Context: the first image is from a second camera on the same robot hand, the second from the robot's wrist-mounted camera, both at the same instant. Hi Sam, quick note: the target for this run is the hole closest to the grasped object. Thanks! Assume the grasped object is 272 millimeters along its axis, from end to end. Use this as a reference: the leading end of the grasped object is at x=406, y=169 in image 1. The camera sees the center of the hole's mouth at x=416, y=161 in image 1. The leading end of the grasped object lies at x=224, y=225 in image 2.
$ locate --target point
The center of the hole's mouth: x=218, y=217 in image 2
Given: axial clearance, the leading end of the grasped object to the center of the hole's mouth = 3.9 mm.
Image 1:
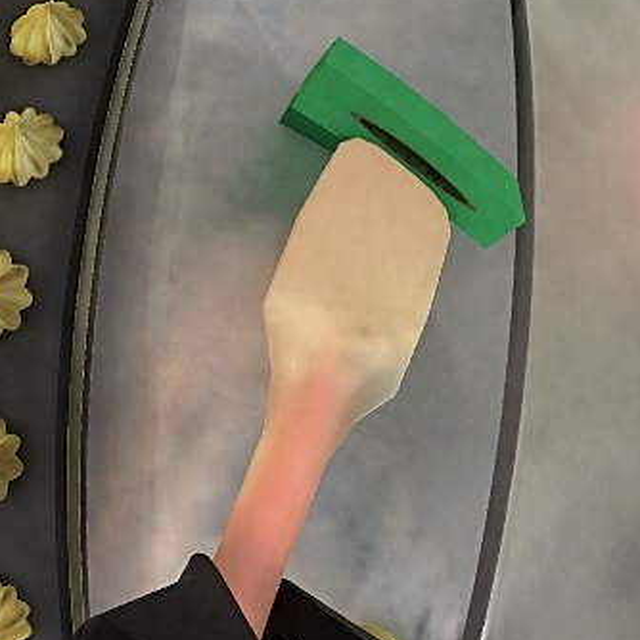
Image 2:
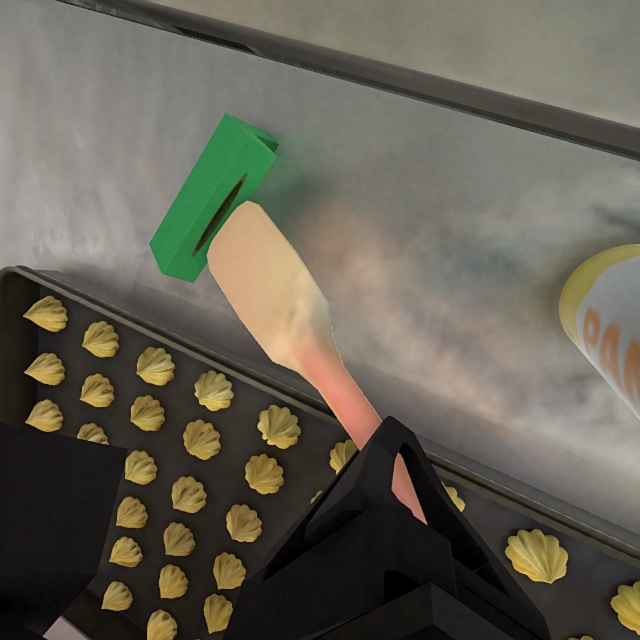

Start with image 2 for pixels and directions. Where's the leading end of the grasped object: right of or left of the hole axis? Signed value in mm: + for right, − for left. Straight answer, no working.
0
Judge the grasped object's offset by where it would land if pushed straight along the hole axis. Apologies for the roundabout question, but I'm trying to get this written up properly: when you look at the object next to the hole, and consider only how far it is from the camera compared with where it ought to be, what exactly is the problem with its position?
It's too far from the camera
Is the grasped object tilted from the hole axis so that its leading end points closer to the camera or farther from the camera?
closer
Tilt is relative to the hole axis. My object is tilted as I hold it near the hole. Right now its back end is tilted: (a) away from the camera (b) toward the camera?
a
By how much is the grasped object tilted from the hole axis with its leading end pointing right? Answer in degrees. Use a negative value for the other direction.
-1
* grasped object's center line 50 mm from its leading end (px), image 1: x=369, y=261
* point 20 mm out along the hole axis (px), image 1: x=414, y=189
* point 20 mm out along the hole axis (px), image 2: x=230, y=235
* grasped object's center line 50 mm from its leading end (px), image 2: x=265, y=285
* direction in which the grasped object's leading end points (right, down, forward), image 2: [-0.54, -0.74, 0.40]
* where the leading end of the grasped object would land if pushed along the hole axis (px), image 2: x=221, y=221
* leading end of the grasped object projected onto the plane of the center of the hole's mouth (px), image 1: x=406, y=164
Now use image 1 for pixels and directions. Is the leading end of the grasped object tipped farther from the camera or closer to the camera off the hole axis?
closer
